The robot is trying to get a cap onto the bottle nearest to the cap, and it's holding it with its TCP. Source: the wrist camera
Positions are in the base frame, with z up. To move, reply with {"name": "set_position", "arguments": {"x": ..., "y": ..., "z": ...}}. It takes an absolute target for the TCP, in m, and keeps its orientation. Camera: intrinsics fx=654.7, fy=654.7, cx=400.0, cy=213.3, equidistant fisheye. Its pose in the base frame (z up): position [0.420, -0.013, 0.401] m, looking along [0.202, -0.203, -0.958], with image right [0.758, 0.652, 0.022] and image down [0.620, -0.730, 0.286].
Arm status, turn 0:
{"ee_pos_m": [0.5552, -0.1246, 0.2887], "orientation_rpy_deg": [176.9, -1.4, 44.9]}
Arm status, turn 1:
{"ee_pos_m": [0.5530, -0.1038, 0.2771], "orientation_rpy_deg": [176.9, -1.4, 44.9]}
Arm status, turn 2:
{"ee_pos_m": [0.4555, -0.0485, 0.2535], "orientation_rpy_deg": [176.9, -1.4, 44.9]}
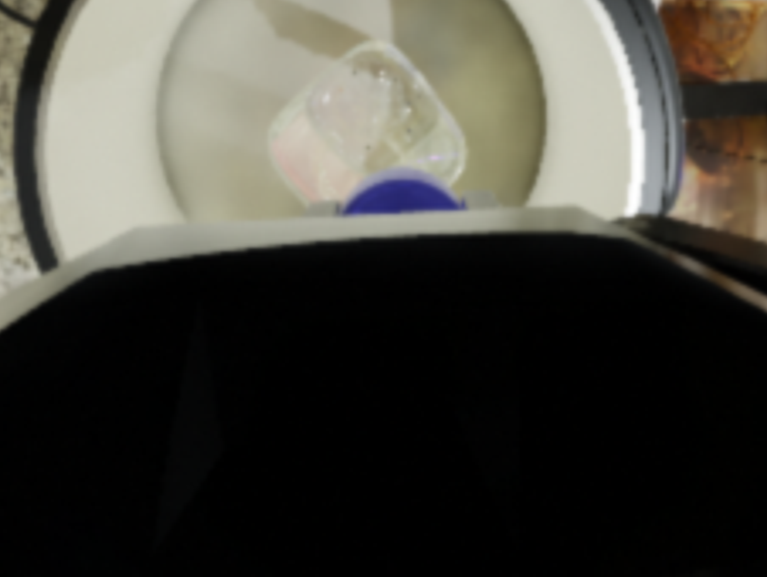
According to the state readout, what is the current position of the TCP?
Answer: [0.4555, -0.0485, 0.2535]

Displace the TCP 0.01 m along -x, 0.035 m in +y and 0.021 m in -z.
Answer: {"name": "set_position", "arguments": {"x": 0.4455, "y": -0.0135, "z": 0.2325}}
